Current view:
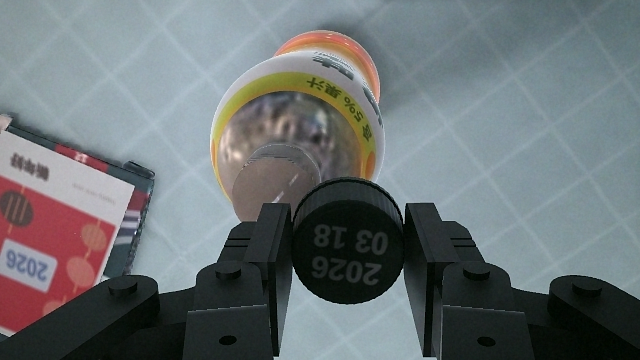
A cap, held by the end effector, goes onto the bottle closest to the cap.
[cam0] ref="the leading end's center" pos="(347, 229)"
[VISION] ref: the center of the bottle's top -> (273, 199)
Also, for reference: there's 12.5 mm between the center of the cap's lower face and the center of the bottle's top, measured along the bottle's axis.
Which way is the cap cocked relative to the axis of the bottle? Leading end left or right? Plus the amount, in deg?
Left, 3°
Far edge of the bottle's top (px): (264, 237)
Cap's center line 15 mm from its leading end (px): (348, 252)
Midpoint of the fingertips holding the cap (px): (348, 247)
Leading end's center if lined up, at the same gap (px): (266, 214)
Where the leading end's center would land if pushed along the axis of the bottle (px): (348, 212)
